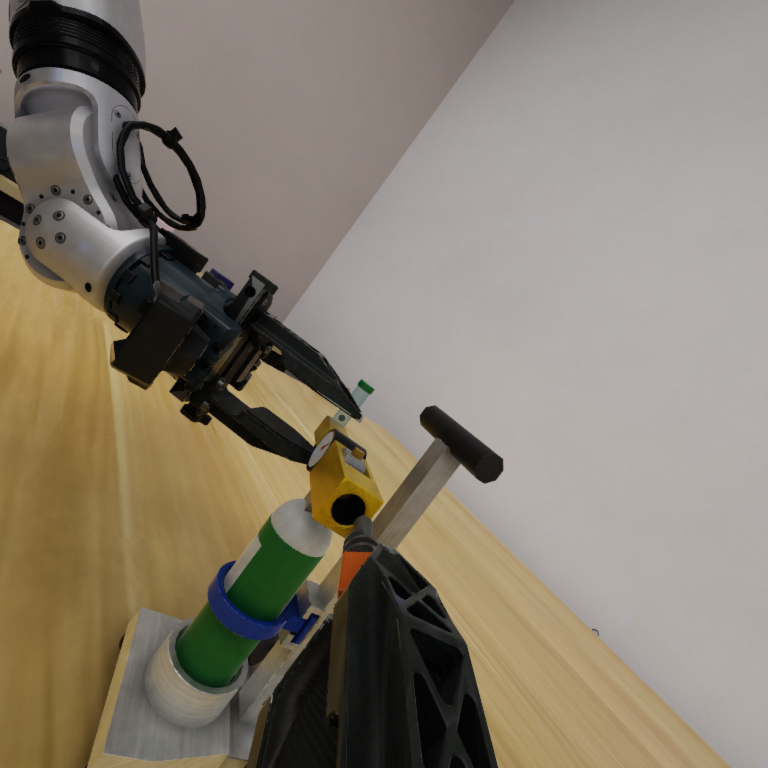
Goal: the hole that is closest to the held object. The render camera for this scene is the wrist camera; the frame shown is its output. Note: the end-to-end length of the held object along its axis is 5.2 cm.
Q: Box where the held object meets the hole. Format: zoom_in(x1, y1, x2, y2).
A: zoom_in(300, 460, 420, 580)
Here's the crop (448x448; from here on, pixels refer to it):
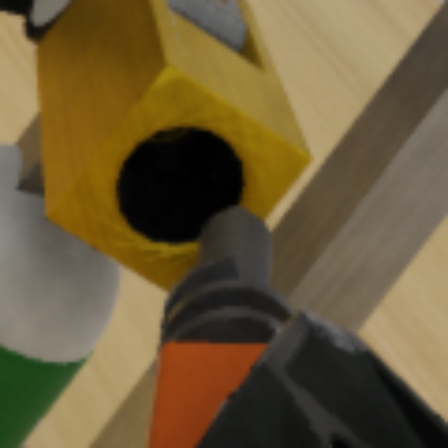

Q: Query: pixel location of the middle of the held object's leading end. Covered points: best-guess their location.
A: [237, 216]

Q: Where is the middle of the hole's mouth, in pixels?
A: [182, 187]

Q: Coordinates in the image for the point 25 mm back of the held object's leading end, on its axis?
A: [223, 384]

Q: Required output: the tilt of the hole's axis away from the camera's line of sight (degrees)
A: 29°

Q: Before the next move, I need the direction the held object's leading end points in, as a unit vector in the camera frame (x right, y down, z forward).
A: [0.00, -0.27, 0.96]

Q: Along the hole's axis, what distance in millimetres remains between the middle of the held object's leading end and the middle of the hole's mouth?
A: 3.9 mm

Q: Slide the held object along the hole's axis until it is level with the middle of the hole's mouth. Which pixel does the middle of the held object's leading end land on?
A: [232, 196]

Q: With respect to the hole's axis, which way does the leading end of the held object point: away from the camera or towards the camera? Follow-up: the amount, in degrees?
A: towards, 1°

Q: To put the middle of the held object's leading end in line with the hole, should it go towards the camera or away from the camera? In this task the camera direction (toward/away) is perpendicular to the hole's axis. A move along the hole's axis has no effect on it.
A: towards
